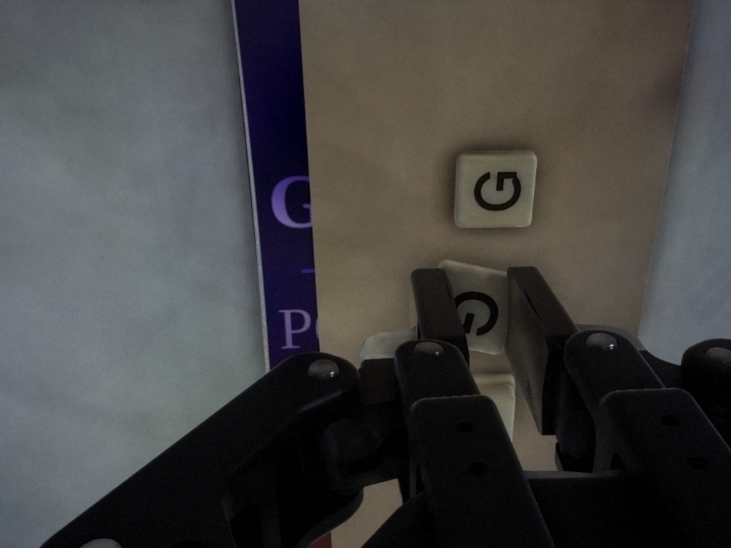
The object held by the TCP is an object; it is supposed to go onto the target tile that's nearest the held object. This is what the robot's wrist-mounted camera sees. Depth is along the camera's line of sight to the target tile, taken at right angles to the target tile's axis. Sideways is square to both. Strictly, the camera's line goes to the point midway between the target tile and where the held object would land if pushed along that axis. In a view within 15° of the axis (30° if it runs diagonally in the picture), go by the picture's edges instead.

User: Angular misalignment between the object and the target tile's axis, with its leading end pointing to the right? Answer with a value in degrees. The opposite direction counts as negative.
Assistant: -5
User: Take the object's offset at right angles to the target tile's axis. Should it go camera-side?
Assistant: Yes.
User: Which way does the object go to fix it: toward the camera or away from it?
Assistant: Toward the camera, 16 mm.
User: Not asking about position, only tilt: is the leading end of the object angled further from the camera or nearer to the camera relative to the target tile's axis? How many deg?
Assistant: further, 9°
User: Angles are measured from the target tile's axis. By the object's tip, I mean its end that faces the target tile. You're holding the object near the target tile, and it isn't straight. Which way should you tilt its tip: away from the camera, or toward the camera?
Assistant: toward
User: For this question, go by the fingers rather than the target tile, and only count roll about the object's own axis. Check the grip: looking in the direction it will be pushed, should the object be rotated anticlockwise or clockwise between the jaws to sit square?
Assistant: It should be rotated anticlockwise between the jaws.
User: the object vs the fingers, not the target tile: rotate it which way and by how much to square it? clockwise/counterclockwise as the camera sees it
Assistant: counterclockwise, 14°
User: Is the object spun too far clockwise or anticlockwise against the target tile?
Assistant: clockwise
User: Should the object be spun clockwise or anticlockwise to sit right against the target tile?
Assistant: anticlockwise
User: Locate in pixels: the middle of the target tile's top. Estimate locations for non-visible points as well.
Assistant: (496, 192)
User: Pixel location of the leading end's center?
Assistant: (469, 304)
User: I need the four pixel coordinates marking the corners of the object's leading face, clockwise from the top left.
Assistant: (440, 257), (519, 274), (497, 348), (420, 333)
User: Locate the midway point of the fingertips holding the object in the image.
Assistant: (470, 308)
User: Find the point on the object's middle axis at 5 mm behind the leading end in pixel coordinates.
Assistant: (473, 311)
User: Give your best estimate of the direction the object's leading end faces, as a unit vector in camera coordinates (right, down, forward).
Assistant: [-0.03, -0.30, 0.95]
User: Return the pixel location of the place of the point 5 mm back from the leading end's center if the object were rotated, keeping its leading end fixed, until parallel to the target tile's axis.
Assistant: (472, 314)
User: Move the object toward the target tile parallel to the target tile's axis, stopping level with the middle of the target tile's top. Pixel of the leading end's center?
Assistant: (459, 268)
